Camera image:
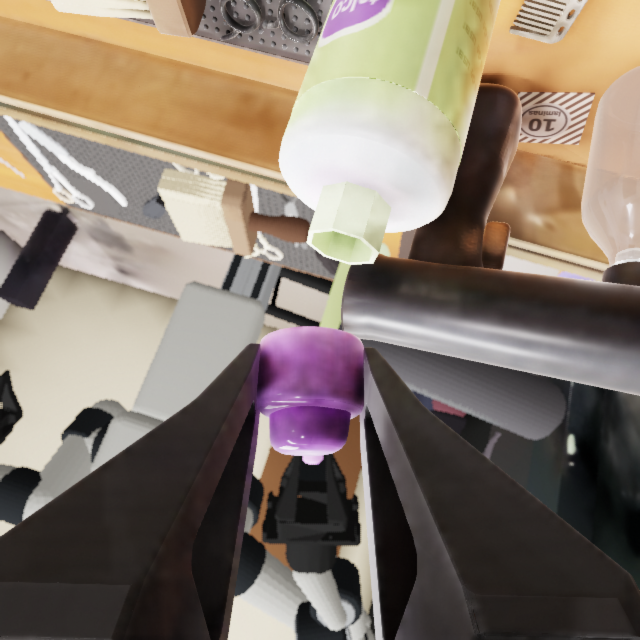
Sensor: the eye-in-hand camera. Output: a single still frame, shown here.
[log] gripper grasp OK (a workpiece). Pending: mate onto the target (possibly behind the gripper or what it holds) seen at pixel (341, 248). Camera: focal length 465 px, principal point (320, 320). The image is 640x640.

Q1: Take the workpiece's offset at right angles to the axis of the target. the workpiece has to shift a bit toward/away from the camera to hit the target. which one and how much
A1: away, 4 mm

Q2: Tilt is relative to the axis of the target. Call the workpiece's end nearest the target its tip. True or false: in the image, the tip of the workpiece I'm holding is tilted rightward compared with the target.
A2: False

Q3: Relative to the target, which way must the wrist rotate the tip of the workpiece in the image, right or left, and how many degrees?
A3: Right, 15 degrees

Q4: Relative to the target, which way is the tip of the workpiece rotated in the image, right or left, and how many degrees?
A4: Left, 15 degrees

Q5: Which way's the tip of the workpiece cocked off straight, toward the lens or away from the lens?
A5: Away

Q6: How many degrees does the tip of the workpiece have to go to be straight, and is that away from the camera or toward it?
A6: 9°, toward the camera

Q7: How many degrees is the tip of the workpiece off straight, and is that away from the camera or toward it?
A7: 9°, away from the camera
